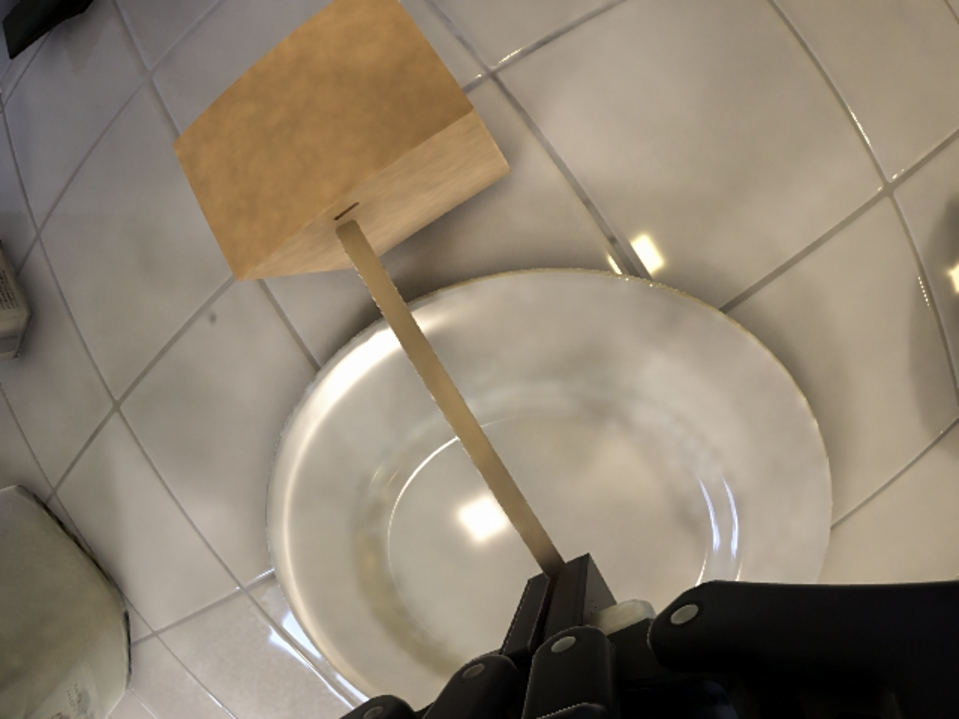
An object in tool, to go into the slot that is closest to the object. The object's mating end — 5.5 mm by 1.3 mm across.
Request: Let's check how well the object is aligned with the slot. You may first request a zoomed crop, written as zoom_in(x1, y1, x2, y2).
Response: zoom_in(270, 170, 440, 340)
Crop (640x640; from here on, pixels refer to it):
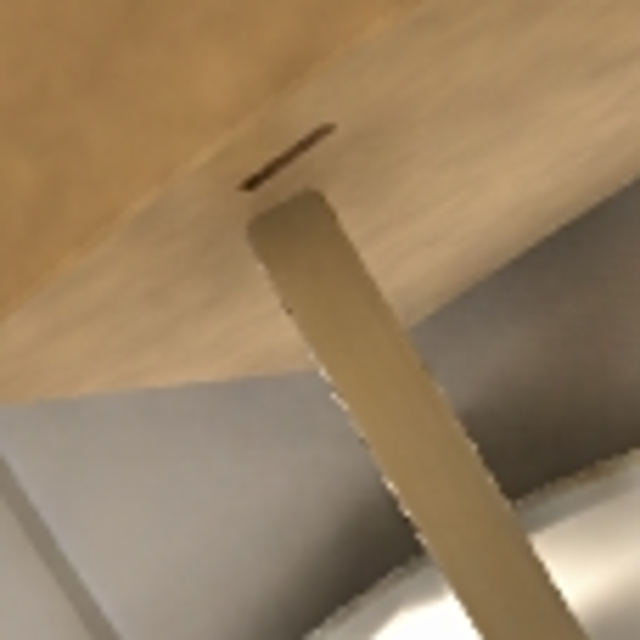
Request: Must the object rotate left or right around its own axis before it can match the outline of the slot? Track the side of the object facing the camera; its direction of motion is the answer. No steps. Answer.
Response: left
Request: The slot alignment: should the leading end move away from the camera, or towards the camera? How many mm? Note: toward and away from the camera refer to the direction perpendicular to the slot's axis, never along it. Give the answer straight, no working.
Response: 5.2 mm towards
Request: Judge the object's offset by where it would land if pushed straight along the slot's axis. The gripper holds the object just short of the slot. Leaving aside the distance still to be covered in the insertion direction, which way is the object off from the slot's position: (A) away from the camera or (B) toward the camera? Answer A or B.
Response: A
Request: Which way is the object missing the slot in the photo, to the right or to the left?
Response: It's missing it to the left.
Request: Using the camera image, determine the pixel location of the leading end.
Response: (279, 208)
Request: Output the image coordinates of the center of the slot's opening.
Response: (287, 157)
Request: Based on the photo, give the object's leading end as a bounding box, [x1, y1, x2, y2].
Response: [238, 182, 319, 233]
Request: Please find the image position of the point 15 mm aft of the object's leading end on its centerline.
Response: (399, 418)
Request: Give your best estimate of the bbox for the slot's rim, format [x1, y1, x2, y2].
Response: [235, 123, 339, 190]
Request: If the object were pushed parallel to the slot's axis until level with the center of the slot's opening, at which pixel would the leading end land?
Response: (271, 195)
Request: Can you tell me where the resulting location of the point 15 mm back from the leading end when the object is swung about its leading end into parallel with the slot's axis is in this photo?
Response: (404, 422)
